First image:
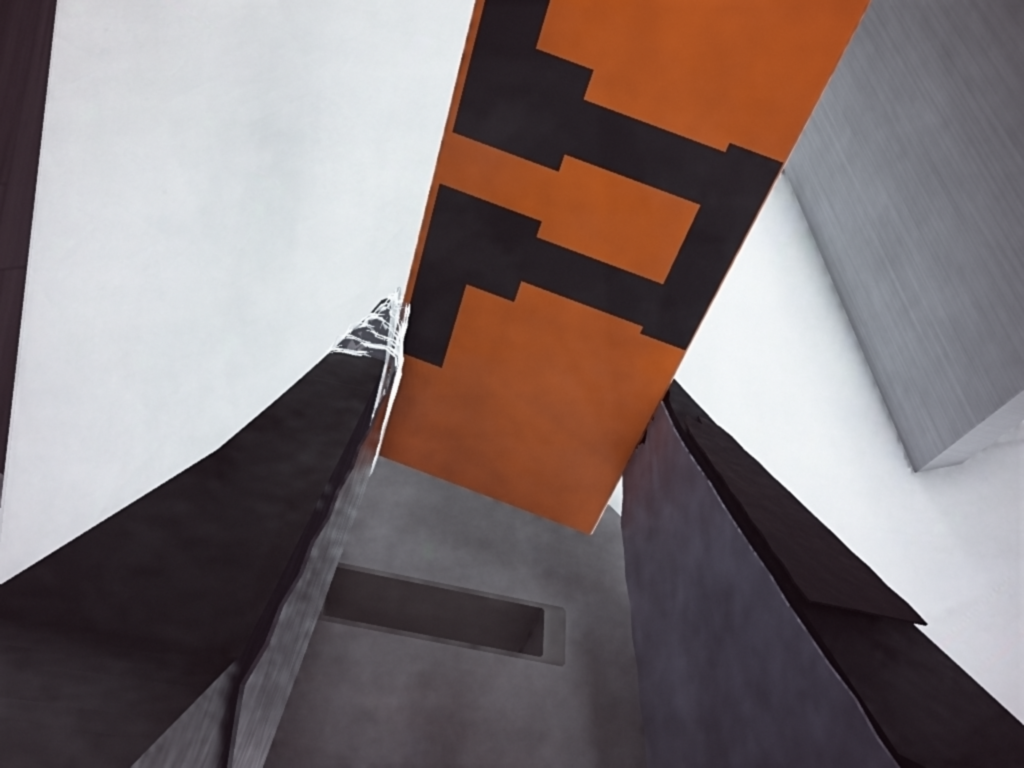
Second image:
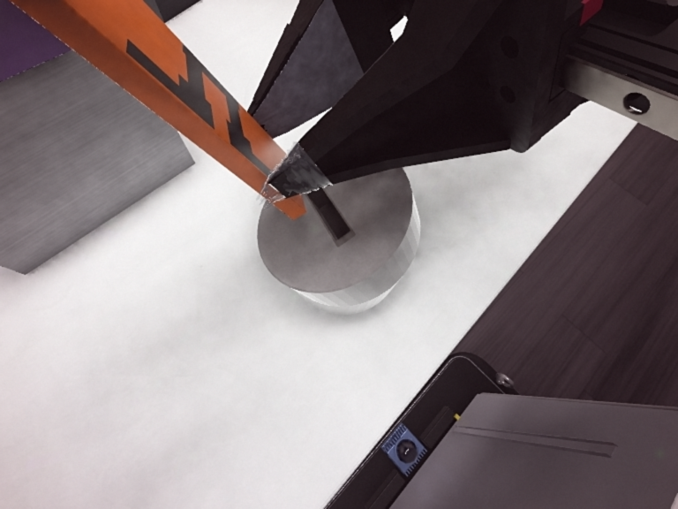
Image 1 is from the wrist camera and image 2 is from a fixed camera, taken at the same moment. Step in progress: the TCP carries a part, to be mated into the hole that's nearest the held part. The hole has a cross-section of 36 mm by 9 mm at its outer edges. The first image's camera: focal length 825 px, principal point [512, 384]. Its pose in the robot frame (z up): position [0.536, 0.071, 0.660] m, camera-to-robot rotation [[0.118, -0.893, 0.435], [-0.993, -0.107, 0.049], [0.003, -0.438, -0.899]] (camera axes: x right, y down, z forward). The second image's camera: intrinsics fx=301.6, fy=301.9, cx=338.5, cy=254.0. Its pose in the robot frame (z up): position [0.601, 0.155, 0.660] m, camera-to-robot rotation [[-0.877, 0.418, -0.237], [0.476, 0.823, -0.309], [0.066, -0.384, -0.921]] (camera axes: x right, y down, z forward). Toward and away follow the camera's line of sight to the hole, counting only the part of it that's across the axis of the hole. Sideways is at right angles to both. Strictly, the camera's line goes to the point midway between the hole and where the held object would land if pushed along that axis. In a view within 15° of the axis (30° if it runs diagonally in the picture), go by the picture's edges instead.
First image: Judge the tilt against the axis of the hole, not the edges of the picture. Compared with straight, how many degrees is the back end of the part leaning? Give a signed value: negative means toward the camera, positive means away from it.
+5°
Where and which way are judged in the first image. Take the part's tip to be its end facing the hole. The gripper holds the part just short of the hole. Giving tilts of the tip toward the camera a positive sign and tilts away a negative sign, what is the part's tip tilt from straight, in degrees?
+5°
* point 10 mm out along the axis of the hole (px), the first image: [450, 578]
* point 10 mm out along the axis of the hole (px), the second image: [319, 201]
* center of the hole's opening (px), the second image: [327, 211]
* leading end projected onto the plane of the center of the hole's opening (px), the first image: [445, 581]
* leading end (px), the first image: [484, 478]
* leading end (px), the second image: [291, 187]
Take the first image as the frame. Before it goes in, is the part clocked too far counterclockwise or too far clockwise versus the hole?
clockwise
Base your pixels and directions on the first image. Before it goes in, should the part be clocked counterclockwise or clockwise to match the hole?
counterclockwise
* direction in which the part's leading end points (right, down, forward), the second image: [0.43, 0.34, 0.84]
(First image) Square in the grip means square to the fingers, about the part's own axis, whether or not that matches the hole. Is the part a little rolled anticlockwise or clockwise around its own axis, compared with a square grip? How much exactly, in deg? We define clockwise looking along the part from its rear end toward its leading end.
14° clockwise
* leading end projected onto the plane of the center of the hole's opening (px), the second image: [317, 217]
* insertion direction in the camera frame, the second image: [0.36, 0.37, 0.85]
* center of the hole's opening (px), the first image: [437, 611]
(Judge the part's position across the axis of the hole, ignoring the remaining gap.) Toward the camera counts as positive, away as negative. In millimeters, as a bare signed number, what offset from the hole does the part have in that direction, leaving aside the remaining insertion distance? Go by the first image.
-5.8
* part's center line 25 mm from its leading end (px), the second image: [253, 152]
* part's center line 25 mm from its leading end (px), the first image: [534, 344]
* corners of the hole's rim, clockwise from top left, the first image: [332, 566], [544, 608], [542, 657], [320, 614]
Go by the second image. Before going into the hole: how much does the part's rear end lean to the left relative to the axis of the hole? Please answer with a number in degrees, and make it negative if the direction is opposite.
4
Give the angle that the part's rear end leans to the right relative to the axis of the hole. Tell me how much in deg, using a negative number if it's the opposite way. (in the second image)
-4
